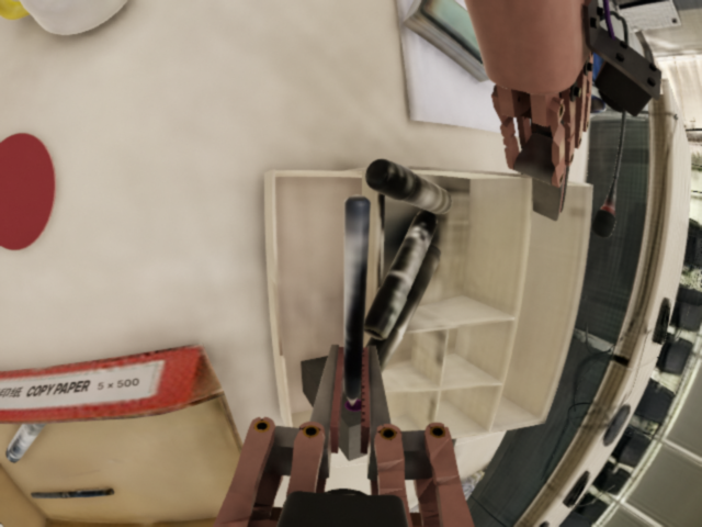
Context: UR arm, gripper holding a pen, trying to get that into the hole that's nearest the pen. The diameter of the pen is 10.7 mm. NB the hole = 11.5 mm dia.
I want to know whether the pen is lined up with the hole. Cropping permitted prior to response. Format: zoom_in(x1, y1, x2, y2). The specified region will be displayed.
zoom_in(290, 330, 400, 440)
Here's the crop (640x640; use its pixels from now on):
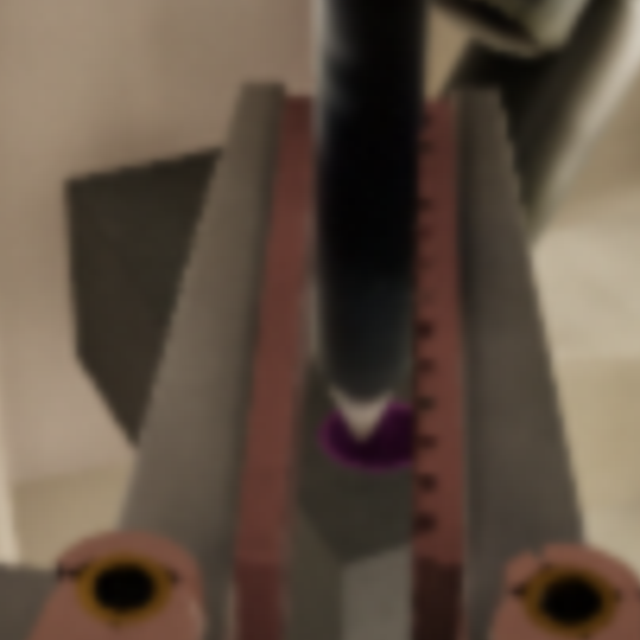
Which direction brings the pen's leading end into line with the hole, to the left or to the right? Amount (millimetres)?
1.9 mm right
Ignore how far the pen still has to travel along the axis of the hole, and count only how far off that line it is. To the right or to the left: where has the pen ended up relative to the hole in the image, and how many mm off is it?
To the left, 1.9 mm
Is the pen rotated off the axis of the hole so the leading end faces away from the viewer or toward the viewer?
Away
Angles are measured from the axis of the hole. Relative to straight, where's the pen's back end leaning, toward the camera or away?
It's leaning toward the camera.
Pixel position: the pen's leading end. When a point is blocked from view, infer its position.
[360, 436]
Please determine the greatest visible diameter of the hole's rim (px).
100
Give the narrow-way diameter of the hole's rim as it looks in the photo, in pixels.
60
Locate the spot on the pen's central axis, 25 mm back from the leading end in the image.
[364, 319]
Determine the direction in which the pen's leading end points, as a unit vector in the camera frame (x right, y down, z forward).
[-0.01, 0.82, 0.57]
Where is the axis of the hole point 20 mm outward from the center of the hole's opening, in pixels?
[380, 293]
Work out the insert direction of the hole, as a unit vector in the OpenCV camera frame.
[-0.01, 0.98, 0.21]
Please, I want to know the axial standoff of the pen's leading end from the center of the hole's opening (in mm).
0.3
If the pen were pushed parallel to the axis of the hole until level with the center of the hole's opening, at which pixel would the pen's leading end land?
[360, 438]
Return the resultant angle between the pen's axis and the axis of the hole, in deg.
22
